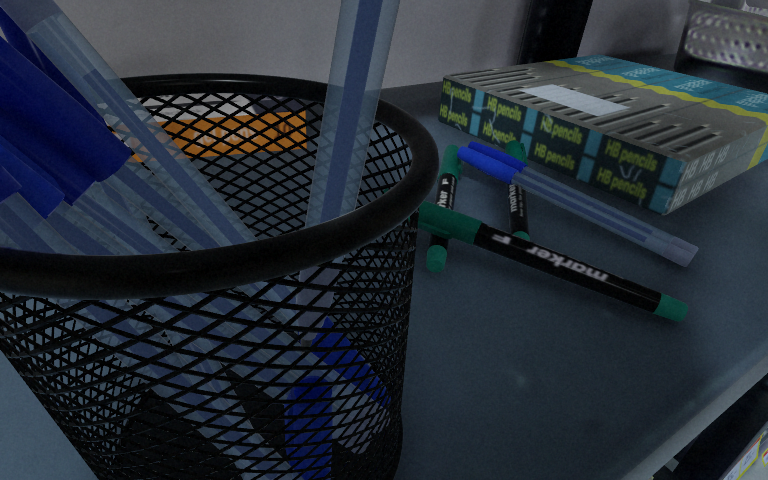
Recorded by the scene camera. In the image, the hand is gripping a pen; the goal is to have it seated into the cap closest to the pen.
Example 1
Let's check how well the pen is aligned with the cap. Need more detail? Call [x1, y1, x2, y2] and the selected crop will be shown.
[220, 270, 430, 480]
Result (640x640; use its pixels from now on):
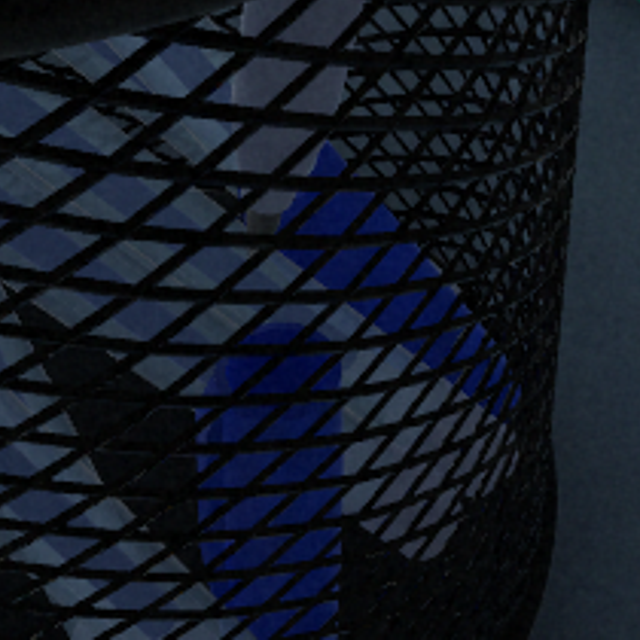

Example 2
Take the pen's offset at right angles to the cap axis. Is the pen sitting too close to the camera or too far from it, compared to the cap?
Too close

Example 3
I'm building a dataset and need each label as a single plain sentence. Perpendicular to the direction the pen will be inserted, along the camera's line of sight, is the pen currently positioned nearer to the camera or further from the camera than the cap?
It is positioned nearer to the camera.

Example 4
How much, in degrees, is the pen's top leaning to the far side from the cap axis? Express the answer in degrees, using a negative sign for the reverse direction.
0.1

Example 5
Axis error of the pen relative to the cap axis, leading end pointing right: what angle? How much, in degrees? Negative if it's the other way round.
-9.6

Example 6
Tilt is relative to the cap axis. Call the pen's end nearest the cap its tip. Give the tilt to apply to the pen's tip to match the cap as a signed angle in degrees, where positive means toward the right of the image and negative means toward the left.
+9.6°

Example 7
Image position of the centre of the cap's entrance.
(277, 368)

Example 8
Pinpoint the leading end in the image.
(254, 265)

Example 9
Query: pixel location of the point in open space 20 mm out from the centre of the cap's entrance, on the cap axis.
(270, 164)

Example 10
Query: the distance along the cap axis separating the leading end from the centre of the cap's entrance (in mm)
15.9

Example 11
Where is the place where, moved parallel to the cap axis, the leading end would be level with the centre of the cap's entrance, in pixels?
(261, 426)

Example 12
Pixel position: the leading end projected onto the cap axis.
(272, 209)
